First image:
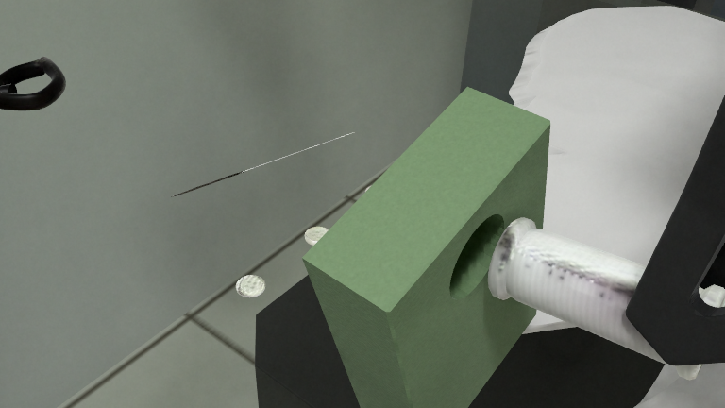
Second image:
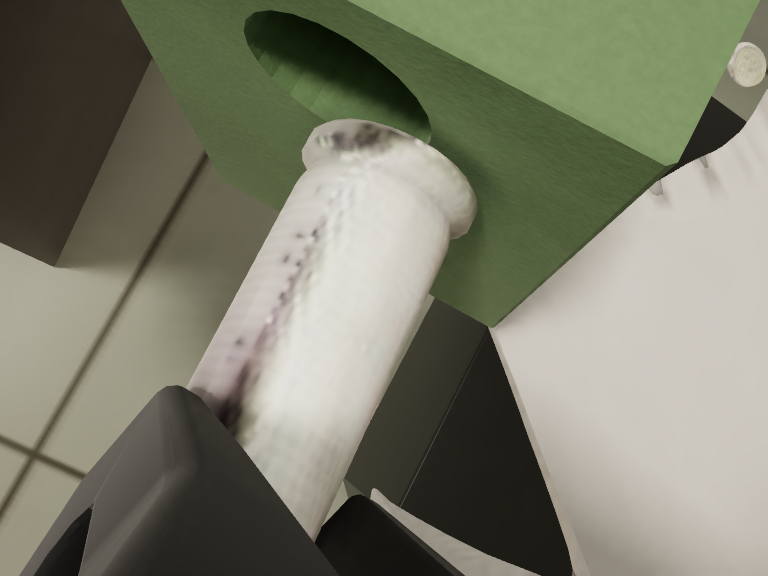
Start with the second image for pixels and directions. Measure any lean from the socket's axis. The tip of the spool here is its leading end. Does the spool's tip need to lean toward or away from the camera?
It needs to lean toward the camera.
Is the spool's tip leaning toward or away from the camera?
It's leaning away from the camera.
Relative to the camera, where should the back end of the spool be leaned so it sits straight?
Away from the camera
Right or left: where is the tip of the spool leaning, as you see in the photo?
left
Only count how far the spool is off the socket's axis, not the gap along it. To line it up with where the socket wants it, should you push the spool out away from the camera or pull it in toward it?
Pull in
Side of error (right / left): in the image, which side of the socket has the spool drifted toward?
Right
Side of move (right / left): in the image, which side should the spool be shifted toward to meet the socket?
Left
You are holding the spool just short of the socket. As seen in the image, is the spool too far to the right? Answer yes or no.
Yes
